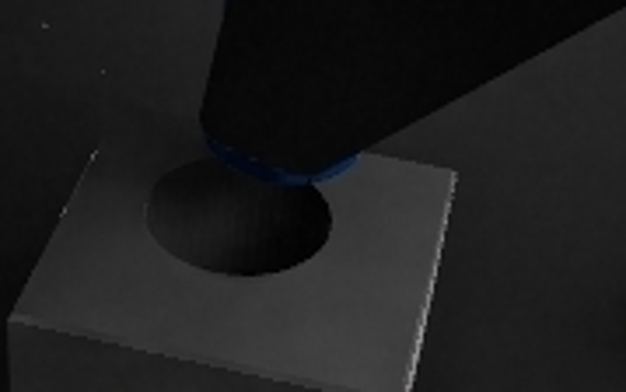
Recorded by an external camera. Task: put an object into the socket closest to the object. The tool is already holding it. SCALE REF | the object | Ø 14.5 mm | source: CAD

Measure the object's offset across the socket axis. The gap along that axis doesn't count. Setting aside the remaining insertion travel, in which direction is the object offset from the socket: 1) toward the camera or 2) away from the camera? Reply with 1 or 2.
2
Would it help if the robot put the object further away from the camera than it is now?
No
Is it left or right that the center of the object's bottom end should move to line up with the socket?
left
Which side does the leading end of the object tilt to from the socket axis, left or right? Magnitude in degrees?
left, 1°
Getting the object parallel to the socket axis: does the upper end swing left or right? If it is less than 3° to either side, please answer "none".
none
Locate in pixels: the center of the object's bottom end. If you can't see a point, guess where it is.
(282, 137)
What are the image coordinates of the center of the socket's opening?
(238, 213)
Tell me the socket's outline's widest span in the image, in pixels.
189 px
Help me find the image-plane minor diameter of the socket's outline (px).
118 px
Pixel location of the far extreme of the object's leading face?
(286, 92)
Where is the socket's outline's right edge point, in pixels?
(332, 223)
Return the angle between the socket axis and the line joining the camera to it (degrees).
51°
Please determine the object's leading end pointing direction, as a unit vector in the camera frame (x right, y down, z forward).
[-0.07, 0.75, 0.66]
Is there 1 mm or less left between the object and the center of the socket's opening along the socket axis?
no
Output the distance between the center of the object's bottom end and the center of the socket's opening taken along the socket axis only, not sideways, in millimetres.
4 mm
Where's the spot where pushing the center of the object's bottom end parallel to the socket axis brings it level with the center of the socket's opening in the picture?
(278, 169)
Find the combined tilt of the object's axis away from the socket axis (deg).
1°
